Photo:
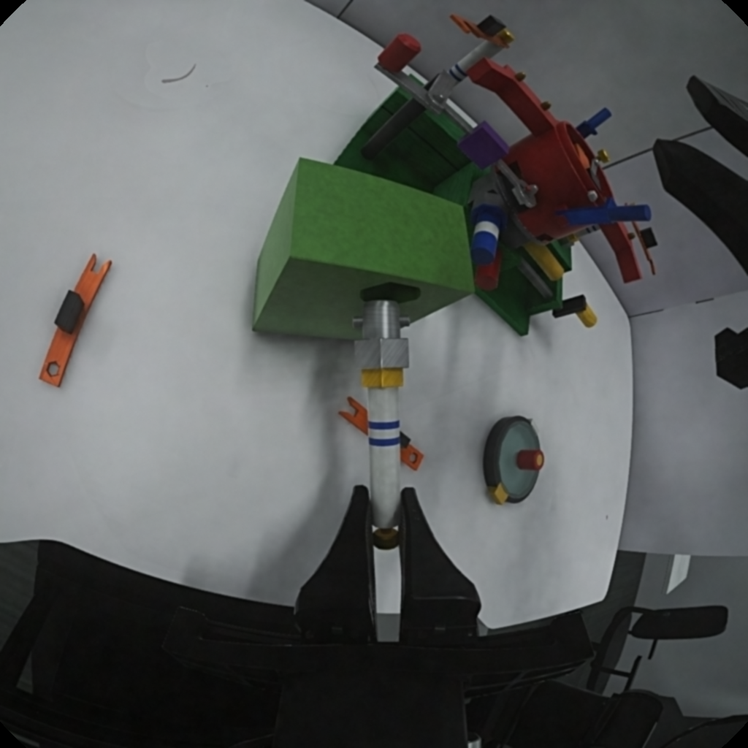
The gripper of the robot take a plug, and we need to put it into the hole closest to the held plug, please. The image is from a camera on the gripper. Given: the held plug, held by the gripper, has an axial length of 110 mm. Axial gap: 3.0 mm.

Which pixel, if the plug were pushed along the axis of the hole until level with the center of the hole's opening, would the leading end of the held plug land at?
(380, 296)
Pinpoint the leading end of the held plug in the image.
(380, 302)
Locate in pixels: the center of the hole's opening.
(390, 294)
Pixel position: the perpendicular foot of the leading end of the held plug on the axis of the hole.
(390, 301)
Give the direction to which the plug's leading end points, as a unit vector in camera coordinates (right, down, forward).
[-0.03, -1.00, -0.02]
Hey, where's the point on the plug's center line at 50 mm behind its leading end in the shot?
(383, 419)
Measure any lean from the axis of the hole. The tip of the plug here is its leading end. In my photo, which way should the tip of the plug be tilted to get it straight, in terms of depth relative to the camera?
Away from the camera
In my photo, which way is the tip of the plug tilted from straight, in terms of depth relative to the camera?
Toward the camera
